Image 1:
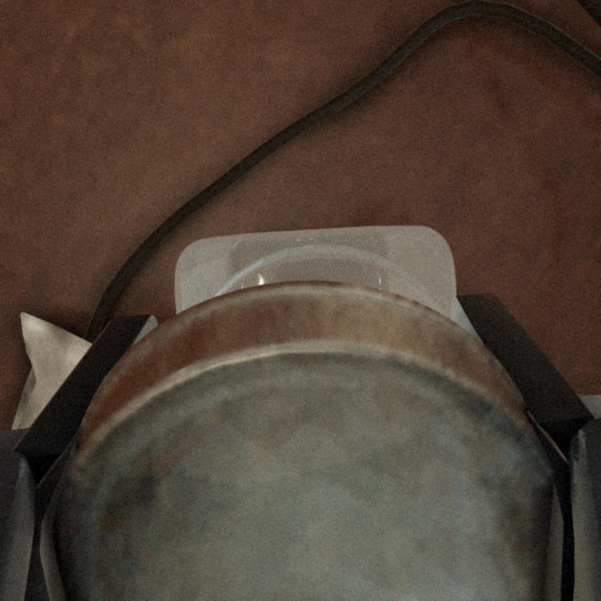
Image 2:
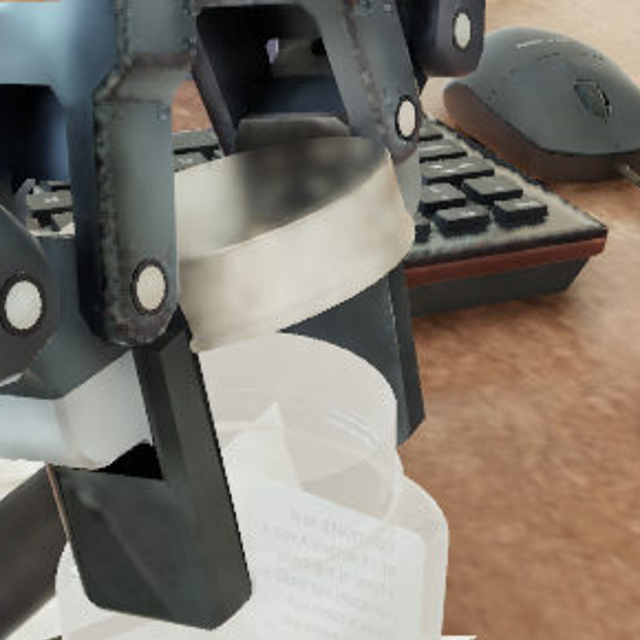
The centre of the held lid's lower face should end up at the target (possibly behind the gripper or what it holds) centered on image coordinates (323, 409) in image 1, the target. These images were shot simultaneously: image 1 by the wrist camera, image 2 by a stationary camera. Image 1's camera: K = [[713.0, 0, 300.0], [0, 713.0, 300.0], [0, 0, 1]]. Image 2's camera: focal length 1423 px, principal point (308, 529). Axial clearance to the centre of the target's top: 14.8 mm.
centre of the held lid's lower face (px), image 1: (306, 487)
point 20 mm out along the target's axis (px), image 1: (325, 465)
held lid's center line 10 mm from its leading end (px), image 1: (308, 565)
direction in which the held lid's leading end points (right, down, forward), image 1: [-0.01, -0.43, 0.90]
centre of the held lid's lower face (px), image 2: (237, 282)
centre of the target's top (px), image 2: (255, 402)
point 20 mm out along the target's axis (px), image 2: (255, 258)
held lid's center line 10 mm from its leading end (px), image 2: (212, 204)
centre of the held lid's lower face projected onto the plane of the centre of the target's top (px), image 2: (238, 386)
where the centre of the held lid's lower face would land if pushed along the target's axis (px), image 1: (308, 442)
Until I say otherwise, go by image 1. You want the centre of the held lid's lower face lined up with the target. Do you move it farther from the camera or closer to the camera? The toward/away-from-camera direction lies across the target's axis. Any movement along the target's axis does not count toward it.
closer
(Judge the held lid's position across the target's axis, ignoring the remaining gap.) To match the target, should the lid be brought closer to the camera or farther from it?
Closer
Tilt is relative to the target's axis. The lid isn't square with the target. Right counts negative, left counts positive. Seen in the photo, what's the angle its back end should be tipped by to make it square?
2°
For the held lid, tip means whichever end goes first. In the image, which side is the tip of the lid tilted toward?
Left
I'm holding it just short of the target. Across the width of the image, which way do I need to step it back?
To the right.
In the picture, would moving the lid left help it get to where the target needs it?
No
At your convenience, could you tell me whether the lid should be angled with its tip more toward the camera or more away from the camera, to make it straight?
Away
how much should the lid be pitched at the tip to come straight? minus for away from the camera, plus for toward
-20°
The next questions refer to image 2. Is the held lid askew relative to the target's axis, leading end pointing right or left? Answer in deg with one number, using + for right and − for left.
17
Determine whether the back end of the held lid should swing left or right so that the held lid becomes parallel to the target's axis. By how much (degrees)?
right, 17°
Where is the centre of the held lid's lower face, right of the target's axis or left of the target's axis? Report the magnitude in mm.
left, 2.1 mm
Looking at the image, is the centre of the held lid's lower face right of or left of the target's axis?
left
